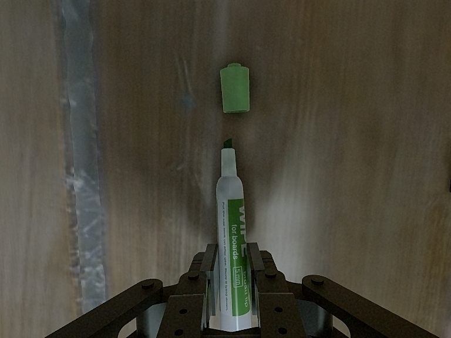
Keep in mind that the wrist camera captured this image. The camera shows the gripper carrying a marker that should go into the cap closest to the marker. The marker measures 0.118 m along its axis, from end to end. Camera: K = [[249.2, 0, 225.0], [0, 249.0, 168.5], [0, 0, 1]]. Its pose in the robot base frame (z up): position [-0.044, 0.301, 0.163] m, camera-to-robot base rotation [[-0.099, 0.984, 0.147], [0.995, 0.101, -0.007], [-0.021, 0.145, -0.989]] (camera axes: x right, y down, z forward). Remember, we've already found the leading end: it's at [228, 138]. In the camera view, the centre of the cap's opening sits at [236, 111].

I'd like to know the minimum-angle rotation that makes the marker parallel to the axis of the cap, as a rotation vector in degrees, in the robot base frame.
[-2, 11, 1]
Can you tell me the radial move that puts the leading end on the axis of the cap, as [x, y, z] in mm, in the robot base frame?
[-0.8, 5.3, -2.3]
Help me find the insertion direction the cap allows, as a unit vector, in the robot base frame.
[-0.99, -0.15, 0.00]
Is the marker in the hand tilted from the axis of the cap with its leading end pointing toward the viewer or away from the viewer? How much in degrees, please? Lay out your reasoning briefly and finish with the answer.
If it were straight, the marker would be seen about 91° from end-on
It's seen about 80° from end-on
Its back end leans 91 - 80 = 11° toward the viewer, so its leading end points away from the viewer
=> 11 degrees away
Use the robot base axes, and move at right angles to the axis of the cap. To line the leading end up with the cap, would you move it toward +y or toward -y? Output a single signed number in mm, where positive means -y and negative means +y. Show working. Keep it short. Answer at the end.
Move to the right ≈ 5.4 mm, along [-0.15, 0.99, 0.01]
Move away from the viewer ≈ 2.4 mm, along [0.00, 0.01, -1.00]
y: 5.4 × 0.99 + 2.4 × 0.01 = 5.4 mm
=> -5.4
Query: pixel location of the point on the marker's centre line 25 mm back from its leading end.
[230, 179]
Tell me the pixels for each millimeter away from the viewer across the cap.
0.1
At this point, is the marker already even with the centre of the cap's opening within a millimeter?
No
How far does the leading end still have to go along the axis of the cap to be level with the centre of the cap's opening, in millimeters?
15.8 mm
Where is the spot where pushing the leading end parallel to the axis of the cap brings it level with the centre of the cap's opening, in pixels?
[227, 111]
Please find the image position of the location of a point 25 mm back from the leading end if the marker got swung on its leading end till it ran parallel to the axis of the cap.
[231, 178]
